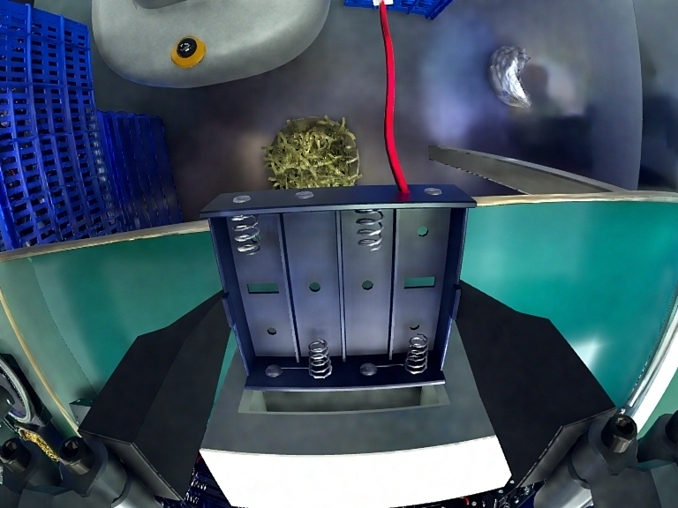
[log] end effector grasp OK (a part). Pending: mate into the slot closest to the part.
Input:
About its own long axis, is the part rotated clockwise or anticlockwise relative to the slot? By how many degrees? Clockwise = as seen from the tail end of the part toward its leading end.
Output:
Clockwise, 1.3°
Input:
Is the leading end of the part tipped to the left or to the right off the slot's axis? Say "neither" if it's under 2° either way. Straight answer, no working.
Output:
neither
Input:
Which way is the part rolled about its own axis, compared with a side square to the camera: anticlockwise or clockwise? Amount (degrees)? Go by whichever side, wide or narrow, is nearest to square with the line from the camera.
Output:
Clockwise, 0.9°
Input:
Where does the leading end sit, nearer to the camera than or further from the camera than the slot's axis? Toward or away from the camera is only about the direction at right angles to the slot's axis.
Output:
Nearer
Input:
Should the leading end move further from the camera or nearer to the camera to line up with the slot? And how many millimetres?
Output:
Further, 8 mm
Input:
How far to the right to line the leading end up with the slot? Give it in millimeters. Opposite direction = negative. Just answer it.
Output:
-1
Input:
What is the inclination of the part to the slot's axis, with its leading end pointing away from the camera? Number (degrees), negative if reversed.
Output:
4.3
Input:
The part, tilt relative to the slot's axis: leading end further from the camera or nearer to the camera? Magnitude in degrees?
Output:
Further, 4.3°
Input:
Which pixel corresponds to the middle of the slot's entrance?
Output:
(343, 390)
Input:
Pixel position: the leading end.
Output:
(344, 374)
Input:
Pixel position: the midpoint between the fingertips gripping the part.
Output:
(341, 286)
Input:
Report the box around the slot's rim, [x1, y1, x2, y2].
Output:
[248, 366, 439, 410]
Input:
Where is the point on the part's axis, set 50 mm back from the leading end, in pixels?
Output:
(338, 228)
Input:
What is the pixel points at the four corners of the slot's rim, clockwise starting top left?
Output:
(258, 373), (426, 366), (439, 403), (248, 410)
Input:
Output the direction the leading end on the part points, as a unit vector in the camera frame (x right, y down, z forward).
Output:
[0.04, 0.90, 0.43]
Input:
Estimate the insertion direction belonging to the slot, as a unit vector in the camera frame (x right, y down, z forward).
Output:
[0.03, 0.93, 0.37]
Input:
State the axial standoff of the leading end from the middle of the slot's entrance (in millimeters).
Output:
16 mm
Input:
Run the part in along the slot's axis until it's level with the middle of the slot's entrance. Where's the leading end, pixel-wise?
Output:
(345, 406)
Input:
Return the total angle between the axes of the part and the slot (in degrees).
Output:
4.3°
